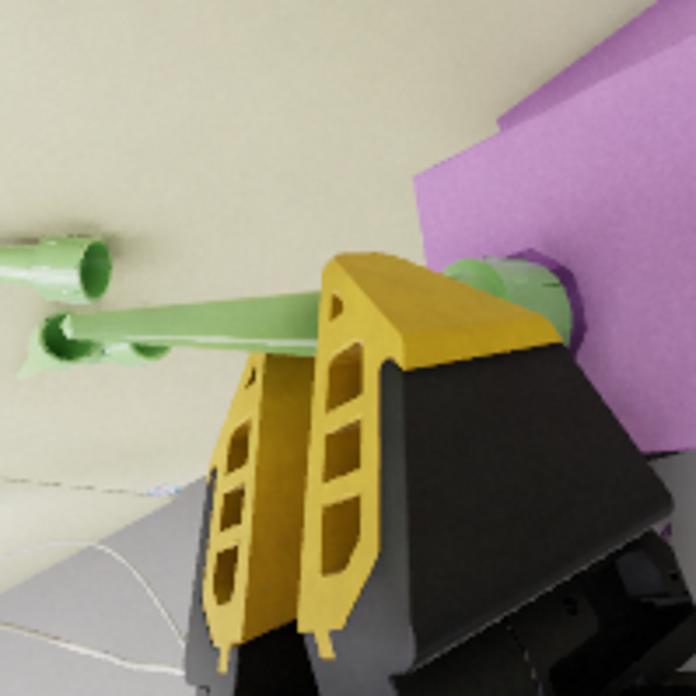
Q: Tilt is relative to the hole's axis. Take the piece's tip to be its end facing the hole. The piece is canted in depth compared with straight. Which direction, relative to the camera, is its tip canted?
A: Toward the camera

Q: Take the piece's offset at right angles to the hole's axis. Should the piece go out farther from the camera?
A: Yes

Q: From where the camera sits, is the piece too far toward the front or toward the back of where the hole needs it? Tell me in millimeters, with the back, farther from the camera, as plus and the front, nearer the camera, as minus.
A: -3 mm
